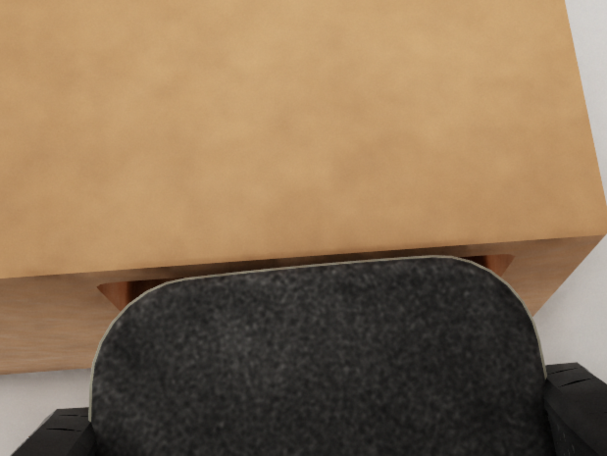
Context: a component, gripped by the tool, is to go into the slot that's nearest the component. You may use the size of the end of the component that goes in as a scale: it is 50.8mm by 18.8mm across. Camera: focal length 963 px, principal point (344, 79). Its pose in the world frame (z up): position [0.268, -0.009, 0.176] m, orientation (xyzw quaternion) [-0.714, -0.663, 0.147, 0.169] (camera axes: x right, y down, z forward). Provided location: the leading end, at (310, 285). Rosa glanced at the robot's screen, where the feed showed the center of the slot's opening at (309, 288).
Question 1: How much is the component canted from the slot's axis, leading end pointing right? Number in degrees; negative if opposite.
-1

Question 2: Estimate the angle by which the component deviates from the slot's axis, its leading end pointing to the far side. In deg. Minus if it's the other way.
4

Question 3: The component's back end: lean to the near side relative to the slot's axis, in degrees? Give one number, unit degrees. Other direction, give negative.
4

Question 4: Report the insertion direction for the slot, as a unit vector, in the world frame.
[-1.00, 0.00, 0.00]

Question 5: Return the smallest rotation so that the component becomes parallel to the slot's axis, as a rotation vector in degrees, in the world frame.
[0, 4, -1]

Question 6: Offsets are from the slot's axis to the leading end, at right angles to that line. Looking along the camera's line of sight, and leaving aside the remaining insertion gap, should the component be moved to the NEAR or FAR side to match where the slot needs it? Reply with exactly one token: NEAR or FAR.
FAR

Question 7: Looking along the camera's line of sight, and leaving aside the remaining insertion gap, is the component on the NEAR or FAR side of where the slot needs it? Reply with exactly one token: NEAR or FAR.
NEAR

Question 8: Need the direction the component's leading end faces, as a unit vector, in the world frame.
[-1.00, -0.02, -0.06]

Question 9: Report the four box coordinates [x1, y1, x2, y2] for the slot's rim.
[94, 252, 517, 319]

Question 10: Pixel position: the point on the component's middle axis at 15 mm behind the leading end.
(321, 409)

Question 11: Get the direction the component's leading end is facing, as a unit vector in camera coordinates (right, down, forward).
[-0.10, -0.87, 0.49]

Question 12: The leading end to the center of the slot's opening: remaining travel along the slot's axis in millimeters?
2 mm

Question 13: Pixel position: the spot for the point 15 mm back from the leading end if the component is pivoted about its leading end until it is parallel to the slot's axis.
(318, 410)

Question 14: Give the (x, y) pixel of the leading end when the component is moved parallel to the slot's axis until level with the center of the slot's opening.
(309, 270)

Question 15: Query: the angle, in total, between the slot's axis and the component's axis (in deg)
4 degrees
